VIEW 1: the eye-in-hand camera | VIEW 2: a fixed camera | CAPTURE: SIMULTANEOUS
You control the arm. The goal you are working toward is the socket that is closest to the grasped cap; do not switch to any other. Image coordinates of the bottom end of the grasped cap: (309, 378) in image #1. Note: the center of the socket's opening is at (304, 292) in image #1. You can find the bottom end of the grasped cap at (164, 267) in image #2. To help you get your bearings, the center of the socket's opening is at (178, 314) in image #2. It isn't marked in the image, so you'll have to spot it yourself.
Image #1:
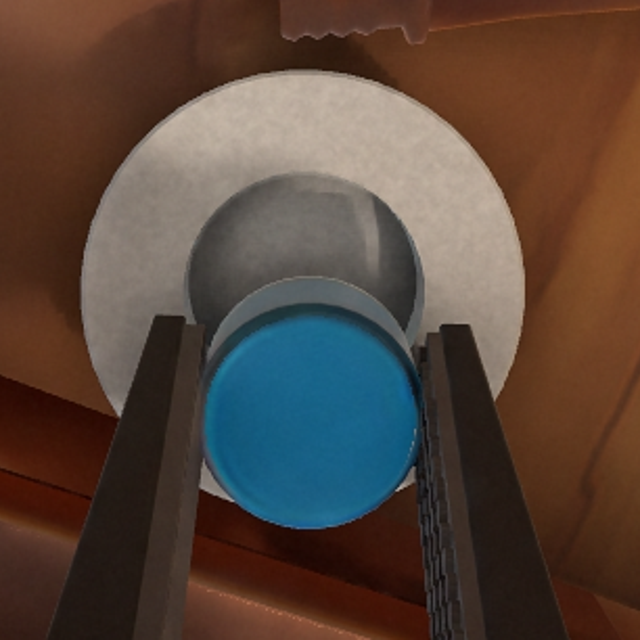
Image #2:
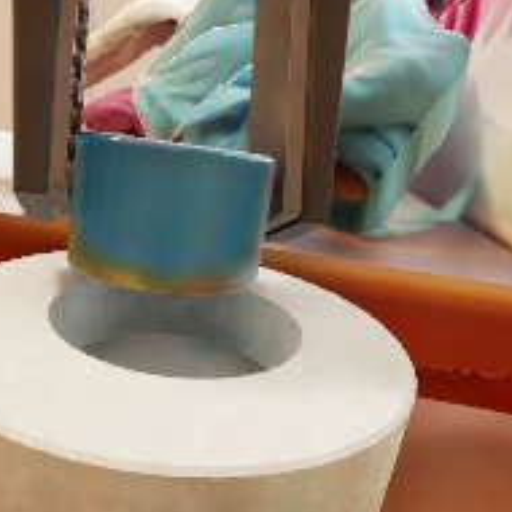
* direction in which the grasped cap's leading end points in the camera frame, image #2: [-0.13, 0.95, 0.28]
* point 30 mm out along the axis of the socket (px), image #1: (308, 324)
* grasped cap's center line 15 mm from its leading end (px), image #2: (173, 178)
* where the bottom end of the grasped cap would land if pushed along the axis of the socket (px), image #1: (309, 374)
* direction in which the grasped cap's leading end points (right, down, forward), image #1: [-0.02, -0.09, 1.00]
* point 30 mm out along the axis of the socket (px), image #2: (203, 105)
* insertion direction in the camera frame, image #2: [-0.13, 0.93, 0.35]
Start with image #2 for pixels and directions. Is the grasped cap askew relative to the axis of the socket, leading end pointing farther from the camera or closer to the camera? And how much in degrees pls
4.1° closer
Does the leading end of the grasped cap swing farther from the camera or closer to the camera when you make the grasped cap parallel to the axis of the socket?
farther
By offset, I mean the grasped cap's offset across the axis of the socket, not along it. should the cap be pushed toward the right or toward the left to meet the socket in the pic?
toward the right
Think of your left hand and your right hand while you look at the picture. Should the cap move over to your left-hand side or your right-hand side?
It should move over to the right-hand side.
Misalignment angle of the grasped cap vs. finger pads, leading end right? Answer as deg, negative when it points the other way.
-0.1
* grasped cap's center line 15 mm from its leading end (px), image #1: (310, 407)
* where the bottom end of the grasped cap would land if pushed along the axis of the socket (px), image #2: (162, 284)
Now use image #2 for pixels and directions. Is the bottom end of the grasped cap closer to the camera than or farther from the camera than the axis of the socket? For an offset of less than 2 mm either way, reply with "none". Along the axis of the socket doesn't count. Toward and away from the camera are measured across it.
farther
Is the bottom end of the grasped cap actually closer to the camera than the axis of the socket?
no
